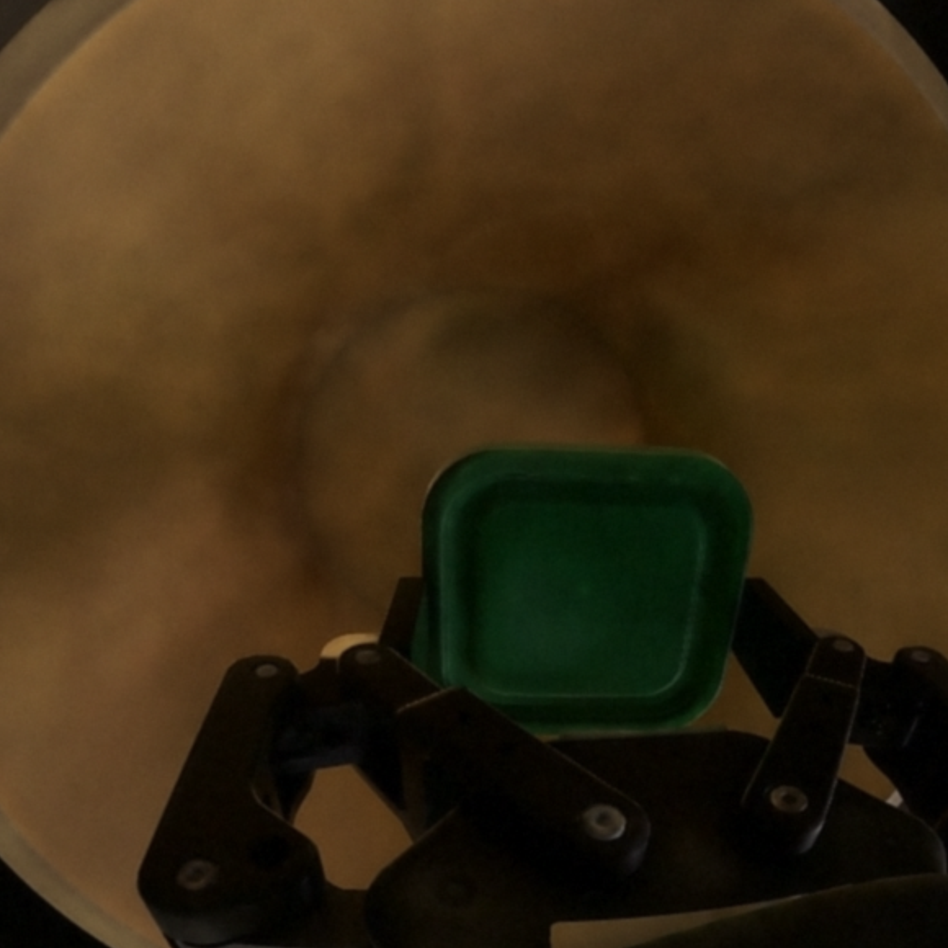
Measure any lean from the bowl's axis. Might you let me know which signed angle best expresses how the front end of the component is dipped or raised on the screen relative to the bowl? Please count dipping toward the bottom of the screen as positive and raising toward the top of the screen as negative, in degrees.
-2°

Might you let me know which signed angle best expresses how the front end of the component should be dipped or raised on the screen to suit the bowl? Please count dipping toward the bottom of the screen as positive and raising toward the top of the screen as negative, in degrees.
+2°

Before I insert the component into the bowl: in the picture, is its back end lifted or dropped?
Dropped

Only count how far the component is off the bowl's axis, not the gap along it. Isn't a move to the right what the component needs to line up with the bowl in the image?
No

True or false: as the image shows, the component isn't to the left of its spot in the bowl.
True

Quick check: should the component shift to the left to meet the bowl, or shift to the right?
It should shift to the left.

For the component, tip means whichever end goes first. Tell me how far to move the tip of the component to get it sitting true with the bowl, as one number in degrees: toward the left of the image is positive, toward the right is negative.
13°

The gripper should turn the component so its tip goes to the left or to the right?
So the tip goes to the left.

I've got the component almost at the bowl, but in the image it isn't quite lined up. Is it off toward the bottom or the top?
bottom

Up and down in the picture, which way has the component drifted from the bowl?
Down

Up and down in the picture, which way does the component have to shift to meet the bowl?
Up
